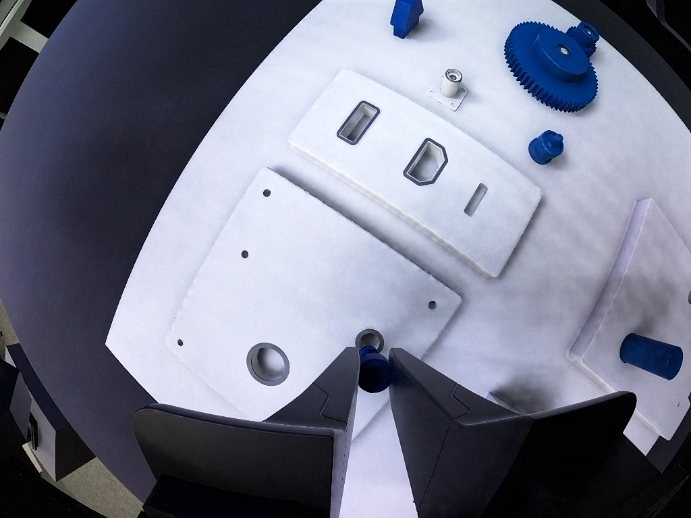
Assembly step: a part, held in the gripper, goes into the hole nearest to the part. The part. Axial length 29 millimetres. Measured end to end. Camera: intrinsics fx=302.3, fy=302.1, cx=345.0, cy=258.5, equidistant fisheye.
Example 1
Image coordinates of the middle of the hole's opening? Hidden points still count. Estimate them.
(369, 342)
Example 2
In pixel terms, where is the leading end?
(367, 354)
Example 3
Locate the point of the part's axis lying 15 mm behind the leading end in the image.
(371, 364)
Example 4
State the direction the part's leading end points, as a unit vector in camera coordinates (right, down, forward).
[-0.01, 0.05, 1.00]
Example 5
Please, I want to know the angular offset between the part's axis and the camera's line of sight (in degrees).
16.1
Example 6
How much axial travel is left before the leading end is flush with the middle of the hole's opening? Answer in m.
0.0051 m
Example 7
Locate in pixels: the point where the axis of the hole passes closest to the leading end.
(369, 346)
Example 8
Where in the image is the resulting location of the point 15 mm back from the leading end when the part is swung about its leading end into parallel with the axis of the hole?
(366, 366)
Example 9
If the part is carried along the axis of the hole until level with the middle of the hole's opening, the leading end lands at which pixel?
(368, 350)
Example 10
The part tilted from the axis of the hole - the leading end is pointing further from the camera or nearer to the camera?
further
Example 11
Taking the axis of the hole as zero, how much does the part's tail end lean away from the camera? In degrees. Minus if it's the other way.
-2.7
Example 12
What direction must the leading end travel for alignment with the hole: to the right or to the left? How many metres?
0.0001 m right
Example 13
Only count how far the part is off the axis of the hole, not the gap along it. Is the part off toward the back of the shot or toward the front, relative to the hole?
Toward the back
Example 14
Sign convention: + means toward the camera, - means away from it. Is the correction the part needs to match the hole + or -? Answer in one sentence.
The correction is +.
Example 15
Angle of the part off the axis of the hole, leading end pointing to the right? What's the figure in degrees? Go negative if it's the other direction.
-6.4
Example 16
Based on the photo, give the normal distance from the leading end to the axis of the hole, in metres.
0.0037
